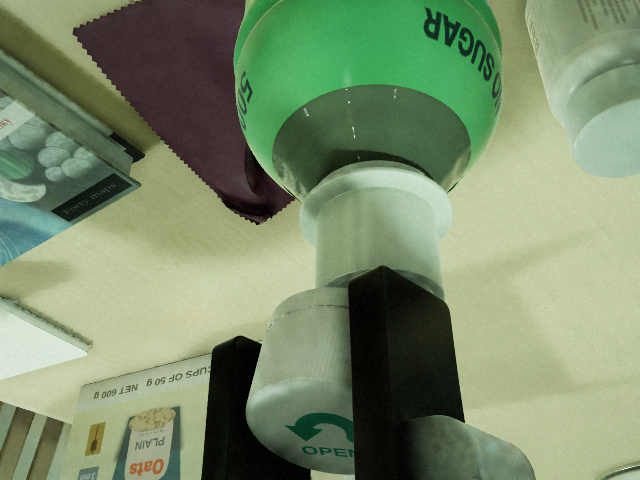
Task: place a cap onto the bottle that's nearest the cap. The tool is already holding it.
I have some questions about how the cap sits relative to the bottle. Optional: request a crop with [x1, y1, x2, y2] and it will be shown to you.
[220, 150, 550, 480]
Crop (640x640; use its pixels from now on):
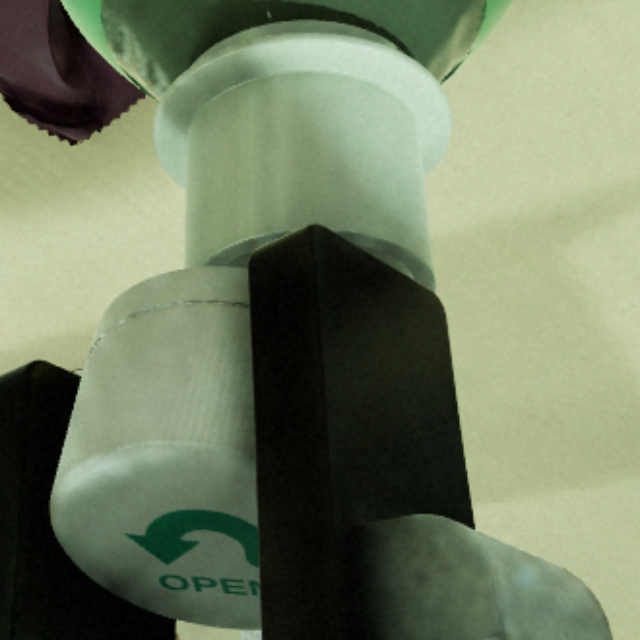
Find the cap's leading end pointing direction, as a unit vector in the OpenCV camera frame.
[0.18, -0.67, 0.72]
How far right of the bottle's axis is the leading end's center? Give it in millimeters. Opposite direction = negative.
-7
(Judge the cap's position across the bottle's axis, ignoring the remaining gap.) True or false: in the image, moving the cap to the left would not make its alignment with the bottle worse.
False
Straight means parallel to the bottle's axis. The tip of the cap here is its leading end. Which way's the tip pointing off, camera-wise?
Away from the camera.
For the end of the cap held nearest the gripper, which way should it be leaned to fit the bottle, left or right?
right
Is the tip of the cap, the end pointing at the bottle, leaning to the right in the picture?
Yes
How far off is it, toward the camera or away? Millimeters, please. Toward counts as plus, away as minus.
-5 mm
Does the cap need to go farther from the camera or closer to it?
Closer to the camera, by 5 mm.
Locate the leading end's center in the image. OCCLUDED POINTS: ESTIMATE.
x=241, y=370
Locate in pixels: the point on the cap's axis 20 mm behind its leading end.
x=207, y=542
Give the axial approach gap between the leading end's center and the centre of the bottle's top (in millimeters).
5 mm
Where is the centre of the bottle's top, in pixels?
x=309, y=298
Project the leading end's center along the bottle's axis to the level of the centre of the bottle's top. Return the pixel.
x=240, y=325
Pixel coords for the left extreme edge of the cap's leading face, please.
x=95, y=355
